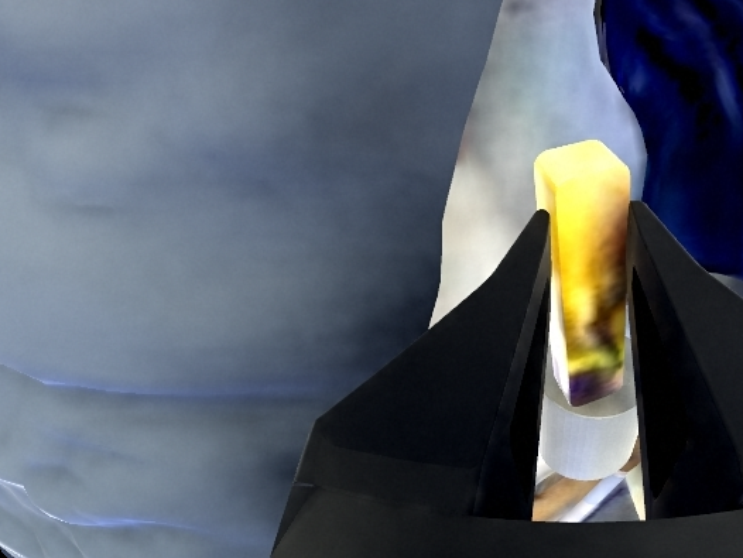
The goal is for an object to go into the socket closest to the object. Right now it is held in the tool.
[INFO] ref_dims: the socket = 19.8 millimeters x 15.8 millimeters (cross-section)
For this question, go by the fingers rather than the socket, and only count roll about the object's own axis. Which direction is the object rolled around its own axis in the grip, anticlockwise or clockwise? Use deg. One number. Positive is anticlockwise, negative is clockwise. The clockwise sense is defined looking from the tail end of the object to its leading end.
+24
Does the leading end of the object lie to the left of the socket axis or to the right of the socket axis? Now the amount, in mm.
2 mm left
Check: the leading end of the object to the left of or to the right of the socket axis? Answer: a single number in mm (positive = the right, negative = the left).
-2
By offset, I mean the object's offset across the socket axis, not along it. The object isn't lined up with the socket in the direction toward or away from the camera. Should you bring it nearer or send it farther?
Farther
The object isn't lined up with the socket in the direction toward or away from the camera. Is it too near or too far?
Too near
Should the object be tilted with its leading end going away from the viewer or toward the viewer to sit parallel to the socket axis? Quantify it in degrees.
1° toward
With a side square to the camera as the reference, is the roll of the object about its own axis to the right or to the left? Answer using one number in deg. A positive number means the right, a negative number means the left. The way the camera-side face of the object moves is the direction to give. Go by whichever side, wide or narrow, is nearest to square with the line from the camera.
+23
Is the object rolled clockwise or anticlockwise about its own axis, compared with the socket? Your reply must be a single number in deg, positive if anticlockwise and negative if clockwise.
+13
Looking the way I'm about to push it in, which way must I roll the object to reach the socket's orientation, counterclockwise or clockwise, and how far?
Clockwise, 13°.
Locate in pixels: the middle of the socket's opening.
[596, 370]
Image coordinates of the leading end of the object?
[588, 385]
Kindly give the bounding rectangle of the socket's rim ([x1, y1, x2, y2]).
[563, 349, 630, 392]
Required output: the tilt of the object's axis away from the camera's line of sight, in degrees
34
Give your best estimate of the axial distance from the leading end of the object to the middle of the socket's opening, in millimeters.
5
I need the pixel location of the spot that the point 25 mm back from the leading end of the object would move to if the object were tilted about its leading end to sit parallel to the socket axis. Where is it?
[594, 337]
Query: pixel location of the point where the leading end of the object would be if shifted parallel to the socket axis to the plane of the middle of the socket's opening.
[587, 393]
